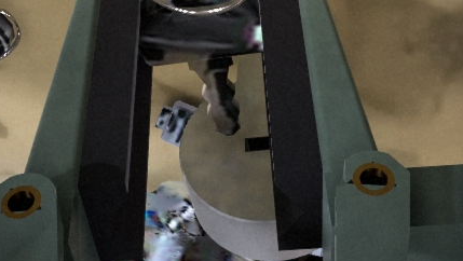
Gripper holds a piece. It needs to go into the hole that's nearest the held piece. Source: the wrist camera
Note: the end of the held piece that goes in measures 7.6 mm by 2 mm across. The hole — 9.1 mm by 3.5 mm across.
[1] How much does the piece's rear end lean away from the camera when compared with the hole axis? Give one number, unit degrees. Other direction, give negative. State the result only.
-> -6

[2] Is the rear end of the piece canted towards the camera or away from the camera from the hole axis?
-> towards

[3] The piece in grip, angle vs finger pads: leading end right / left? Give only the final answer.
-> right

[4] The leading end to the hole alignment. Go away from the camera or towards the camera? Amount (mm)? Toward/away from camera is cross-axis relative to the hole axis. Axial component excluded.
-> 5 mm towards

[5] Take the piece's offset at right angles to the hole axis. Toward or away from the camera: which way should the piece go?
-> Toward the camera

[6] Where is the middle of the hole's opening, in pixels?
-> [266, 143]

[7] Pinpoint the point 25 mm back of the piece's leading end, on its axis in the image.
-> [214, 76]

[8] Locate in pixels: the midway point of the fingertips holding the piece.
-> [203, 26]

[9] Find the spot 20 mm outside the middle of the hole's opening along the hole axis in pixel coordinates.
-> [257, 92]

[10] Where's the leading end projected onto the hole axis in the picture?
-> [265, 140]

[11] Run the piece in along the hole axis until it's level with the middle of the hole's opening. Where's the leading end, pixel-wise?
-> [230, 134]

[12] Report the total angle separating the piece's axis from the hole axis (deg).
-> 6

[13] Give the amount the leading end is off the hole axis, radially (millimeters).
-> 9
